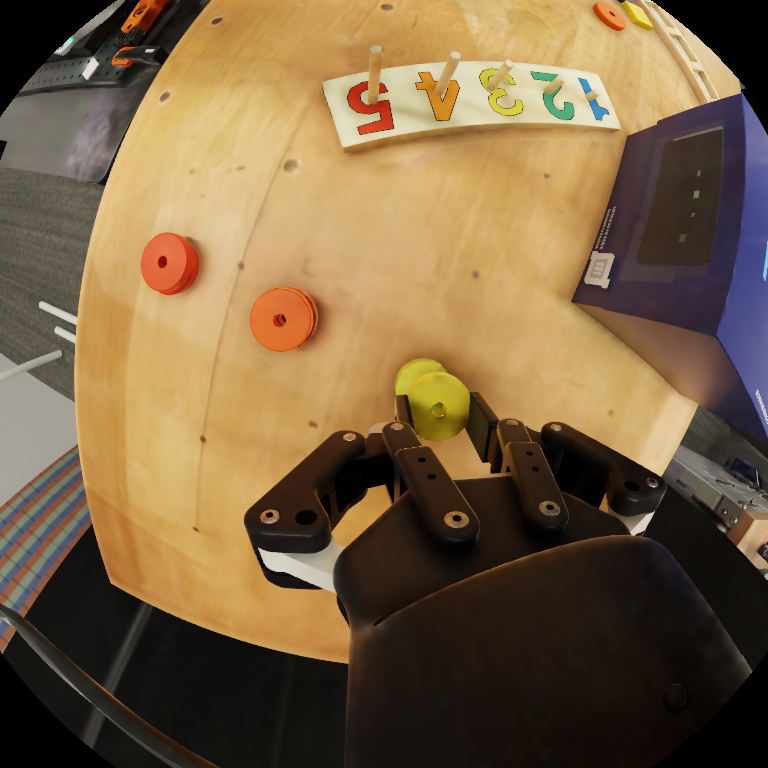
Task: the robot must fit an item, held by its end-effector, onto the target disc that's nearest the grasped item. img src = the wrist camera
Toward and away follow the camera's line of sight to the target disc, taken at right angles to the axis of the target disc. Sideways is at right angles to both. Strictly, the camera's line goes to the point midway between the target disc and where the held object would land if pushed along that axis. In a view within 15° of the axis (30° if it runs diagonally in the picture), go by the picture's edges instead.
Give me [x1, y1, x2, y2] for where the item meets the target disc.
[350, 310, 480, 440]
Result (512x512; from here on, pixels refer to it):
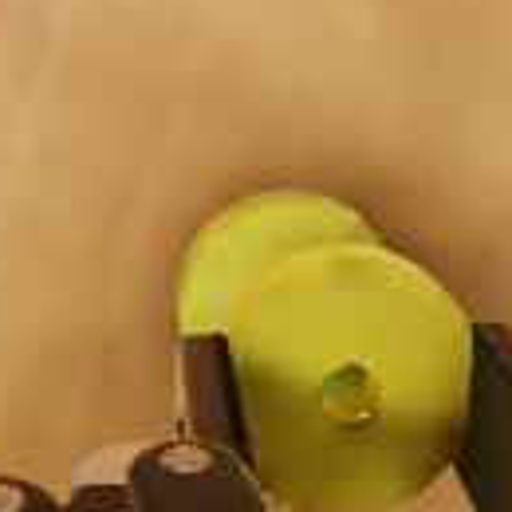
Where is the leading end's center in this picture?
[338, 371]
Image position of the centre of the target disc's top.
[293, 313]
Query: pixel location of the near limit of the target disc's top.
[239, 218]
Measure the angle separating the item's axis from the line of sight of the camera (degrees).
20°
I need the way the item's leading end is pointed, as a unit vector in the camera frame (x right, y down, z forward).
[-0.01, -0.24, 0.97]
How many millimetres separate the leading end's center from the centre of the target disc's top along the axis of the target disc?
26 mm
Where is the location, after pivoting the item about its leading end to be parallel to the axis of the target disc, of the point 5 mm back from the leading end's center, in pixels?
[346, 385]
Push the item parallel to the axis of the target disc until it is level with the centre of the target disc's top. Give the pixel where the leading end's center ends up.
[303, 309]
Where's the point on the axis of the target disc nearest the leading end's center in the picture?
[328, 375]
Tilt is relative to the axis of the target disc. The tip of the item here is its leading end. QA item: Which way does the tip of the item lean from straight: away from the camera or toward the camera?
The tip leans 5° away from the camera.
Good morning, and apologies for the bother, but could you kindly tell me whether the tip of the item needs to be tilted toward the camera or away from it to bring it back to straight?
Toward
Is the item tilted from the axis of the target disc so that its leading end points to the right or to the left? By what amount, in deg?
0°
